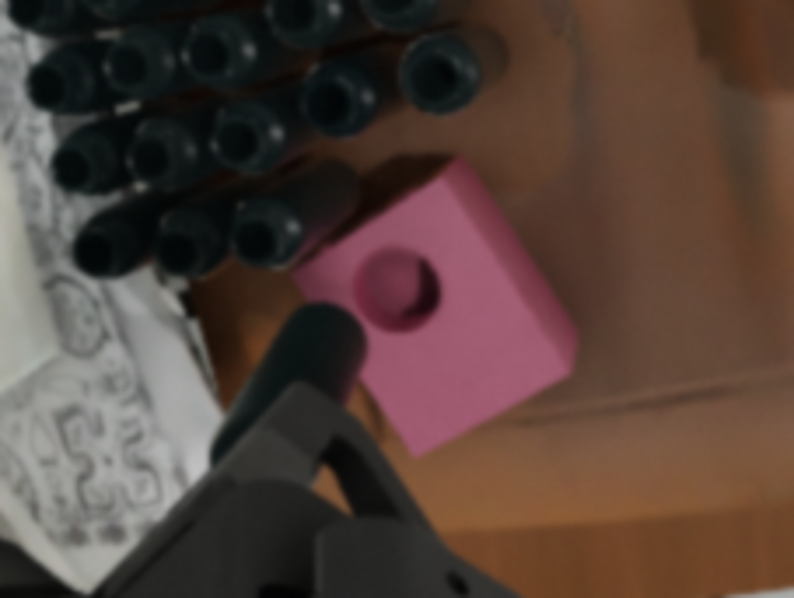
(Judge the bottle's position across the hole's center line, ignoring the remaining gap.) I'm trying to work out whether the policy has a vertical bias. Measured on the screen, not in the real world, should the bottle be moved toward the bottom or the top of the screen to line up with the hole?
Bottom
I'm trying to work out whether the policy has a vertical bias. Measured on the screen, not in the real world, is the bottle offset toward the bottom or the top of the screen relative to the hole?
Top
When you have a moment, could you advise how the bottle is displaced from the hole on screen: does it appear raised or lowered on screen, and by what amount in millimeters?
Raised, 3.4 mm
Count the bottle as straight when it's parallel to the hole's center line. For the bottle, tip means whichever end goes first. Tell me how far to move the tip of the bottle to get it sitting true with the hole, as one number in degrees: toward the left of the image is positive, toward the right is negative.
-5°
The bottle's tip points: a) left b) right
a
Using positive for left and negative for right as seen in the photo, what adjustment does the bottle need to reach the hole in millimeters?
-3.6 mm
